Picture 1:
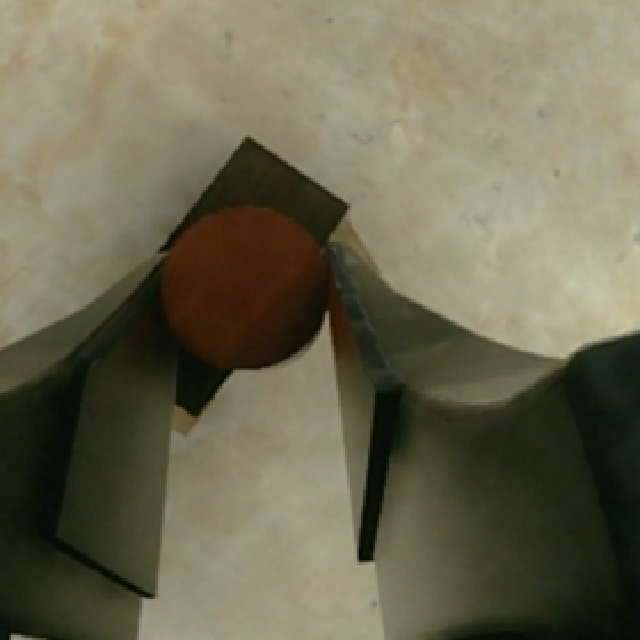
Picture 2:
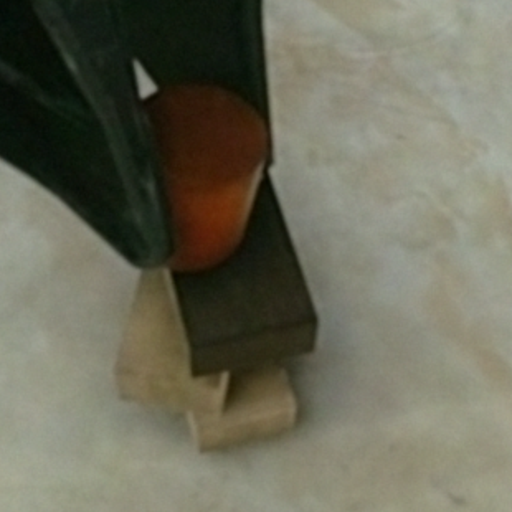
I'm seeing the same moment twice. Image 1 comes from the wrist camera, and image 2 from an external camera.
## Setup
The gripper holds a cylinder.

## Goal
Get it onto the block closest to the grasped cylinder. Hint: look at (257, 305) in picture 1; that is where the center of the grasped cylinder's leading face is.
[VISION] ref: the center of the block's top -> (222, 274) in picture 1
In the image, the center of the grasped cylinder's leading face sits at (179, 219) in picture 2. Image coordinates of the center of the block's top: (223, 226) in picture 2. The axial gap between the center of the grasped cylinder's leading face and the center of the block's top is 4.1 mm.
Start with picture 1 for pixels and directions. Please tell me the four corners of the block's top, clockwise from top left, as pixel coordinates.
(247, 132), (353, 205), (195, 420), (86, 338)
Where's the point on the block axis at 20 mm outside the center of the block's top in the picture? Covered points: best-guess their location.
(222, 268)
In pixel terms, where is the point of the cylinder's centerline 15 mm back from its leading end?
(251, 297)
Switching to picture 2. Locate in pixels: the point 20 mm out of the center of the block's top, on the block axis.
(224, 171)
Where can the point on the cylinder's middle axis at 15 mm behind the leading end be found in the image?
(188, 176)
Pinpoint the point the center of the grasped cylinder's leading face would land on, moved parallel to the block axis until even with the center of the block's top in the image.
(180, 230)
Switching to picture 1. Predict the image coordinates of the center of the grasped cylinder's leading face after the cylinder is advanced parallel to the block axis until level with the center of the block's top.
(256, 305)
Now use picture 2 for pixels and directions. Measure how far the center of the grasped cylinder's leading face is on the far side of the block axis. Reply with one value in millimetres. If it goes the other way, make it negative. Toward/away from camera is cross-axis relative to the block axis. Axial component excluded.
-0.7
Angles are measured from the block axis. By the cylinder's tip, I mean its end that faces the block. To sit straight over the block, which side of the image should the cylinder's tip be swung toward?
Right
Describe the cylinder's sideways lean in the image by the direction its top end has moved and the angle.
Right, 9°
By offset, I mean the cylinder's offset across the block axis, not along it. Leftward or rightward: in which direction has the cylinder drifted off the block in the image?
Leftward
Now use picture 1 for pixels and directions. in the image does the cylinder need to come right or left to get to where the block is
left
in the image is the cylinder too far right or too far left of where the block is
too far right
